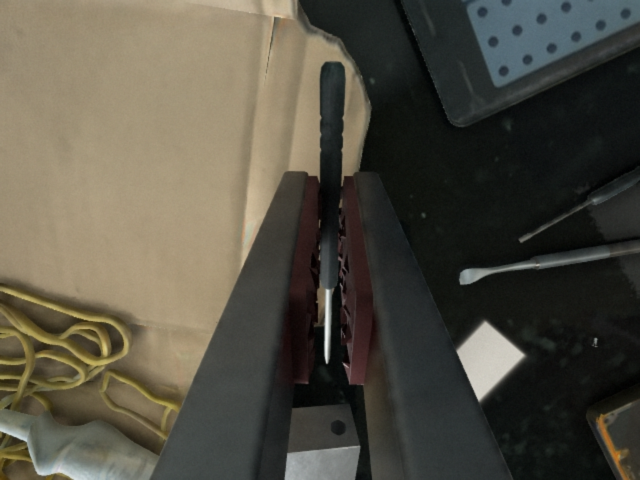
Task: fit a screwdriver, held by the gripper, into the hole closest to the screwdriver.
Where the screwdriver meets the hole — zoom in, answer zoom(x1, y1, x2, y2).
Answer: zoom(200, 260, 420, 480)
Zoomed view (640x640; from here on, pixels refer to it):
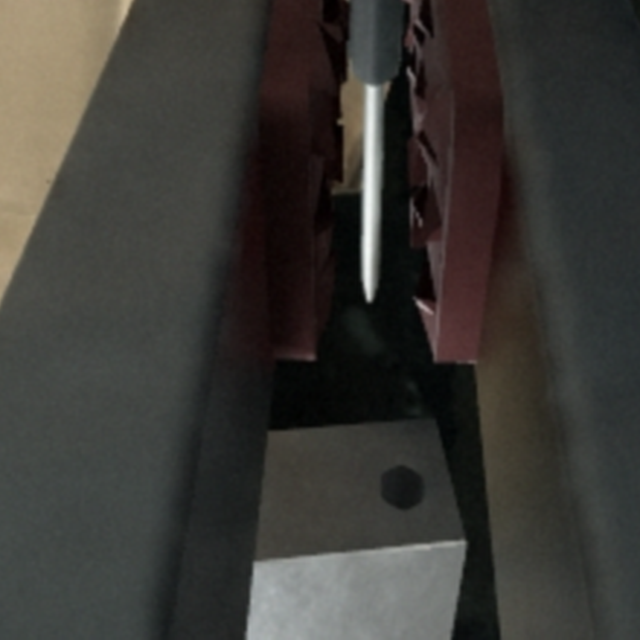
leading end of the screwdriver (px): (370, 297)
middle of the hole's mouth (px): (402, 487)
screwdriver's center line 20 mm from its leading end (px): (372, 168)
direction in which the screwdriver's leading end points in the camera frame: [0.00, 0.84, 0.54]
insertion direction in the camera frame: [-0.06, 0.91, 0.41]
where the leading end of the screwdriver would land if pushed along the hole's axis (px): (356, 451)

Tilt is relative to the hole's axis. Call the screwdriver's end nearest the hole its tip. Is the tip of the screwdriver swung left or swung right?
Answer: It's swung right.

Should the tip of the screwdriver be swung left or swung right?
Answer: It should be swung left.

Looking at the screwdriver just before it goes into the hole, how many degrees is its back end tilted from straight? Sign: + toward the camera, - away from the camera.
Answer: +9°

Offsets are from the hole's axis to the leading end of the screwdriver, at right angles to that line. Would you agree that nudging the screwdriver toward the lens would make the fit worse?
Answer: No

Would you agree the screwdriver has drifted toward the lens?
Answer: No

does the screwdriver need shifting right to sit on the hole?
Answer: yes

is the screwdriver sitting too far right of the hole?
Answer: no
